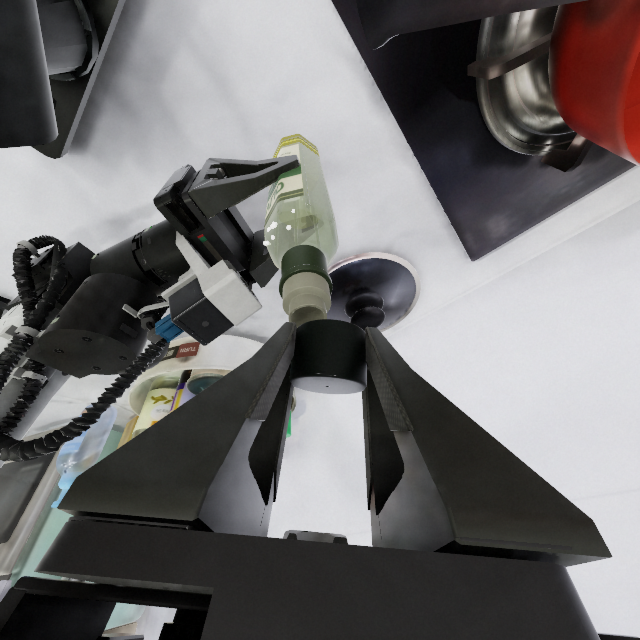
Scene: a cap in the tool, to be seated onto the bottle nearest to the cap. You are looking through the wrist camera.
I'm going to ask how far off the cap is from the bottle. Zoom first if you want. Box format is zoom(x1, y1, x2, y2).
zoom(260, 250, 400, 390)
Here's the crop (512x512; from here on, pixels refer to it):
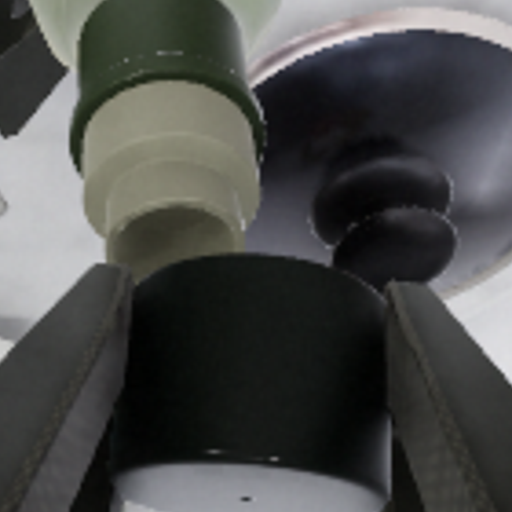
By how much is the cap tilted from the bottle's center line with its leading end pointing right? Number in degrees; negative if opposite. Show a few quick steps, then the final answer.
Leading end at (258, 311)
20 mm back along its center line: (247, 481)
If it were straight, that would be at (282, 462)
The difference has a component of 36.0 px left
At about 9.46 px/mm, that's 36.0 / 9.46 = 3.8 mm
Its rear end leans asin(3.8 / 20) = 11° that way, so its leading end points right
=> 11
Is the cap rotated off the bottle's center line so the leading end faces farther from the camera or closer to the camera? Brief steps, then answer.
If it were straight, the cap would be seen about 52° from end-on
It's seen about 66° from end-on
Its rear end leans 66 - 52 = 14° farther from the camera, so its leading end points closer to the camera
=> closer
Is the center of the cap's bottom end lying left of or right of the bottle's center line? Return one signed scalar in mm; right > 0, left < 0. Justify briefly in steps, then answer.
Leading end at (258, 311), bottle at (176, 250)
Gap along the axis ≈ 15.4 mm
Pushed straight on, it lands at (243, 218)
Its miss has a component of 70.9 px right
Scale that way ≈ 7.68 px/mm
Offset = 70.9 / 7.68 = 9.2 mm
=> 9.2
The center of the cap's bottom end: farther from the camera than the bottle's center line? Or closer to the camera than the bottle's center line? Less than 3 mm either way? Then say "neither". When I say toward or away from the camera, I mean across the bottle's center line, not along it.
closer
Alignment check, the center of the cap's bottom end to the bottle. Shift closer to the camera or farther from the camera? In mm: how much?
farther, 4.6 mm
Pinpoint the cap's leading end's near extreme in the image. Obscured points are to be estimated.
(249, 251)
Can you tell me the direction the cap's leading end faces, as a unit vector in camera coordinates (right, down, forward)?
[0.08, -0.89, 0.46]
